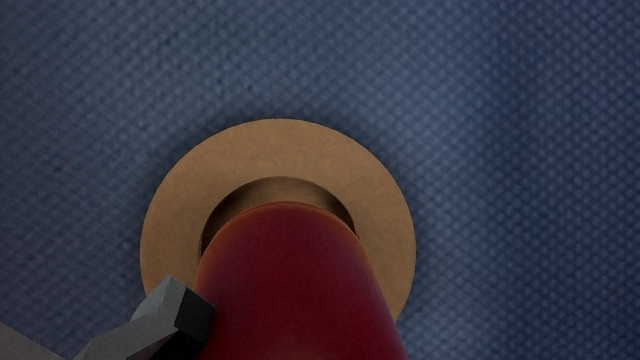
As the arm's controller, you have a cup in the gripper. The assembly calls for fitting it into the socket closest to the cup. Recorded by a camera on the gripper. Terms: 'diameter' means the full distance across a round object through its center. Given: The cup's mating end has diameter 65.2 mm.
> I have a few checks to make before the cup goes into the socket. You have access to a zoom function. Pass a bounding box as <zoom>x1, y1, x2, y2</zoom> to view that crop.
<zoom>90, 80, 370, 360</zoom>
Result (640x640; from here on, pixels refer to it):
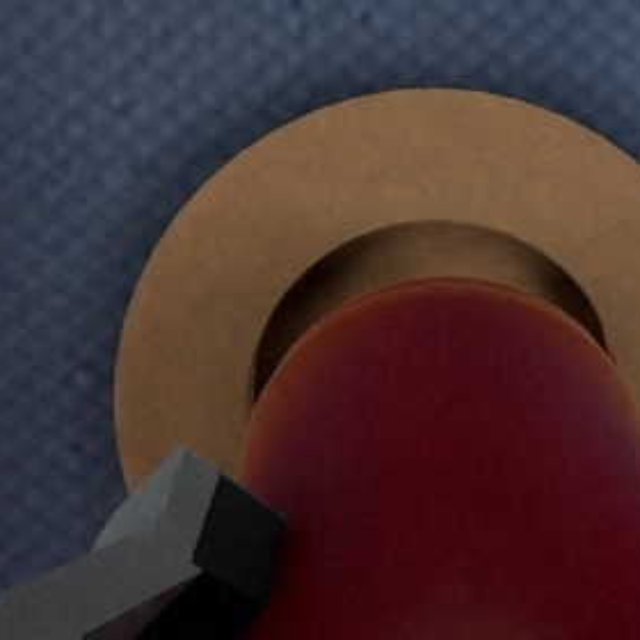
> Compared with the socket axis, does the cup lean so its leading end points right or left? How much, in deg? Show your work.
Leading end at (444, 436)
50 mm back along its center line: (456, 628)
If it were straight, that would be at (453, 541)
The difference has a component of 2.4 px right
At about 7.52 px/mm, that's 2.4 / 7.52 = 0.3 mm
Its rear end leans asin(0.3 / 50) = 0° that way
Answer: 0°
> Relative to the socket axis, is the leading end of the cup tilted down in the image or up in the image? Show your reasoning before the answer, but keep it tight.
Leading end at (444, 436)
50 mm back along its center line: (456, 628)
If it were straight, that would be at (453, 541)
The difference has a component of 92.2 px down in the image
At about 7.21 px/mm, that's 92.2 / 7.21 = 12.8 mm
Its rear end leans asin(12.8 / 50) = 15° that way, so its leading end points up in the image
Answer: up
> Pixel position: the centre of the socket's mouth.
(435, 406)
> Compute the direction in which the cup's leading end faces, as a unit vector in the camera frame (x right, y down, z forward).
[-0.09, -0.37, 0.93]
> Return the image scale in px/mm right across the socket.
5.4
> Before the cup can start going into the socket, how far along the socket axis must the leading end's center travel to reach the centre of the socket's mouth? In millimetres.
Can't tell exactly from nearly end-on: probably 15 to 41 mm. A look from the side would settle it.
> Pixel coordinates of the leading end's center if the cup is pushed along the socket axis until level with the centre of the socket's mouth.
(442, 405)
